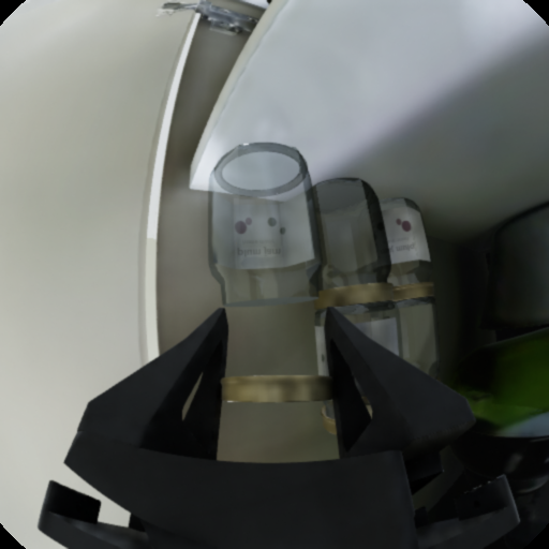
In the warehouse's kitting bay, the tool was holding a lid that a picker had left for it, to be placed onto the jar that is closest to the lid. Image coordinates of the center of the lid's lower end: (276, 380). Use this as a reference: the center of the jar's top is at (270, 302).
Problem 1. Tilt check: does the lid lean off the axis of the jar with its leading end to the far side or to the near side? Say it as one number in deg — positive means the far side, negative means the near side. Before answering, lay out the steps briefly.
Leading end at (276, 380)
10 mm back along its center line: (277, 403)
If it were straight, that would be at (278, 402)
The difference has a component of 2.2 px to the near side
At about 0.71 px/mm, that's 2.2 / 0.71 = 3.1 mm
Its rear end leans asin(3.1 / 10) = 18° that way, so its leading end points to the far side
=> 18
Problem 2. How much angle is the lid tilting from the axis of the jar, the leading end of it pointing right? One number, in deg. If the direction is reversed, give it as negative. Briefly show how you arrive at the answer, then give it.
Leading end at (276, 380)
10 mm back along its center line: (277, 403)
If it were straight, that would be at (278, 402)
The difference has a component of 1.6 px left
At about 2.34 px/mm, that's 1.6 / 2.34 = 0.7 mm
Its rear end leans asin(0.7 / 10) = 4° that way, so its leading end points right
=> 4
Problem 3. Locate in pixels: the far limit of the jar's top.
(271, 305)
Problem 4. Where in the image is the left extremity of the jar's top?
(223, 306)
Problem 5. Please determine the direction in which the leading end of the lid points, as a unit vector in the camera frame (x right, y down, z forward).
[-0.01, -0.88, 0.48]
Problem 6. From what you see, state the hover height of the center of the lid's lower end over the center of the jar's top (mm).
34.0 mm
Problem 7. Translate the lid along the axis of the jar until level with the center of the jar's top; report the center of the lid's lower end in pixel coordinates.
(270, 302)
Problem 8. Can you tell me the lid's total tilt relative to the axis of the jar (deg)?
19°
